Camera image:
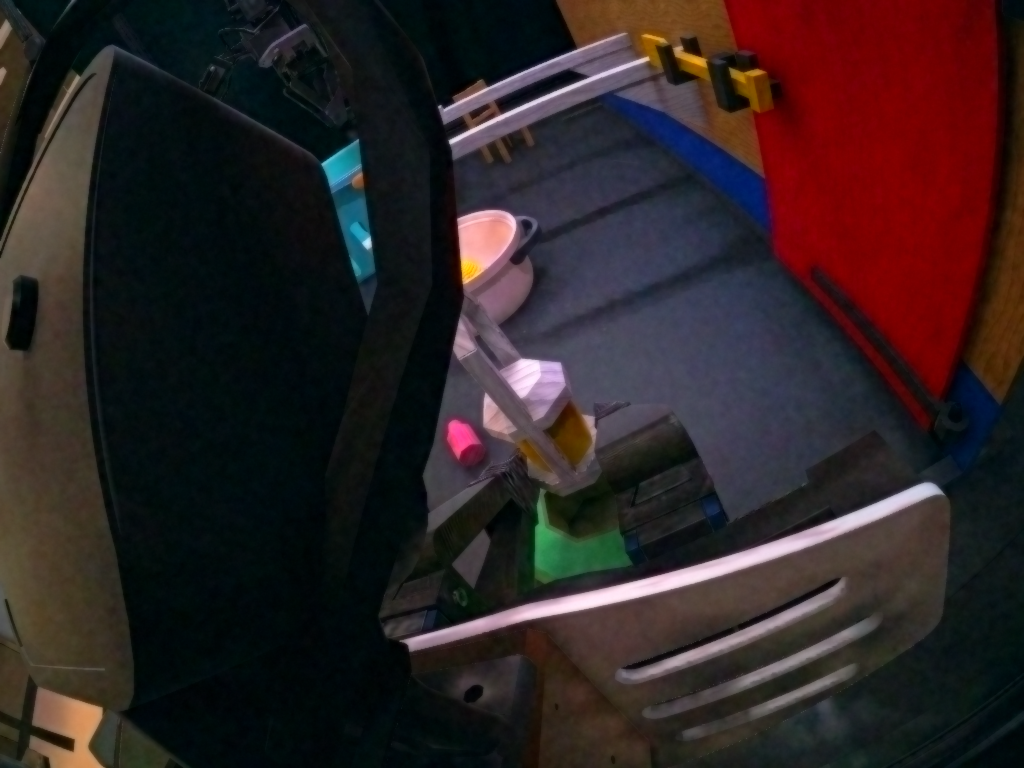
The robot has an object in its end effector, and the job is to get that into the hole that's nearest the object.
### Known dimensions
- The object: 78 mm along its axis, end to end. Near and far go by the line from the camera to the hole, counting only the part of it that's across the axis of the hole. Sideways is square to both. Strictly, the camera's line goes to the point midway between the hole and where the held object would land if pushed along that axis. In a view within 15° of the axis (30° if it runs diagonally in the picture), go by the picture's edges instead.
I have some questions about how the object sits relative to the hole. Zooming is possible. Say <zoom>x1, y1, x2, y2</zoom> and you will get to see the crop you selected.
<zoom>470, 250, 810, 590</zoom>
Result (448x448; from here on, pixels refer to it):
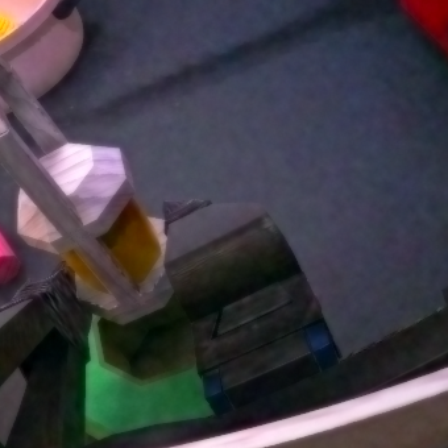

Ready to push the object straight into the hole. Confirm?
Not yet. Swing the object's top 4° to the right and 10° nearer to the camera, pivoting on its bottom. Move the object 3.6 mm to the left and 2.9 mm further from the camera. Then guide it straight in.

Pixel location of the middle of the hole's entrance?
(152, 323)

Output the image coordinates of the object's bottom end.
(136, 276)

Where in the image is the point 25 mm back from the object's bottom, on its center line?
(91, 219)

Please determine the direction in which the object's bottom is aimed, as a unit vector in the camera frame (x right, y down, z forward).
[0.53, 0.67, 0.52]

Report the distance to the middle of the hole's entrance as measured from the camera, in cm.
20.6 cm

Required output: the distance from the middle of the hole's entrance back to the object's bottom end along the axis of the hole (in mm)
29.9

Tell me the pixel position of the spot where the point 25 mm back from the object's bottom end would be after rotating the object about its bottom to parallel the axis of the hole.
(103, 225)

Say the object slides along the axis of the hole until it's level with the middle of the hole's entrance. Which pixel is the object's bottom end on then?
(166, 324)
